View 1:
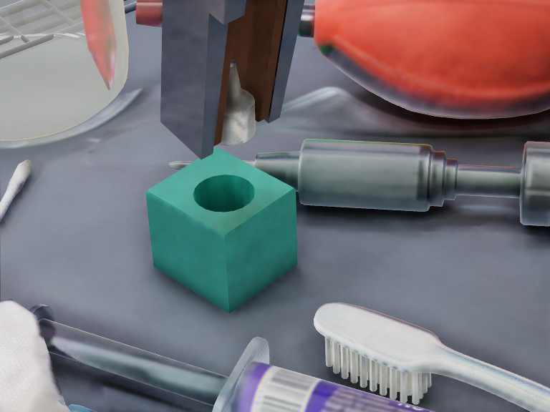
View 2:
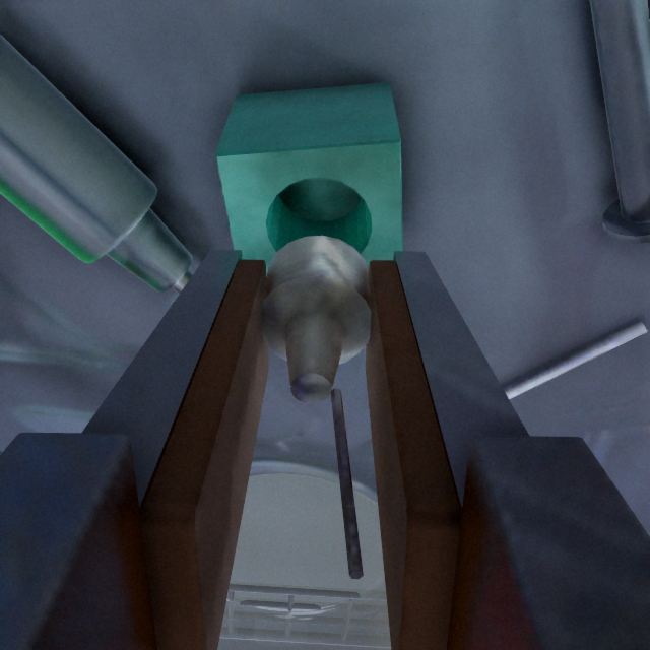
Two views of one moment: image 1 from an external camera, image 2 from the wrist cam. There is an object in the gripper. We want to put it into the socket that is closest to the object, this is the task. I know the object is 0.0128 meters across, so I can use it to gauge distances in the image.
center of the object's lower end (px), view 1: [229, 131]
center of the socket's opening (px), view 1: [224, 193]
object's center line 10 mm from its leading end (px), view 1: [228, 97]
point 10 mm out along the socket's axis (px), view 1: [222, 162]
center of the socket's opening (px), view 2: [319, 226]
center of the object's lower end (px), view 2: [318, 281]
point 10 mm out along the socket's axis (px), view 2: [317, 260]
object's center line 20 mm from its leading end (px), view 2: [310, 390]
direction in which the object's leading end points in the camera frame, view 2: [0.03, -0.59, 0.80]
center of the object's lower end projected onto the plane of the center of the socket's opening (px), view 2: [322, 200]
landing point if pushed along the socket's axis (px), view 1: [233, 201]

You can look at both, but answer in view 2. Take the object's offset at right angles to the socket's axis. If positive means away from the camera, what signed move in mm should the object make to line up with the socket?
+4.5 mm

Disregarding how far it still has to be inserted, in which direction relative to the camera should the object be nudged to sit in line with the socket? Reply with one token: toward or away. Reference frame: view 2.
away

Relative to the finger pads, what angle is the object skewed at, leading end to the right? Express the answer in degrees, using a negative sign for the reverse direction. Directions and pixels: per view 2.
1
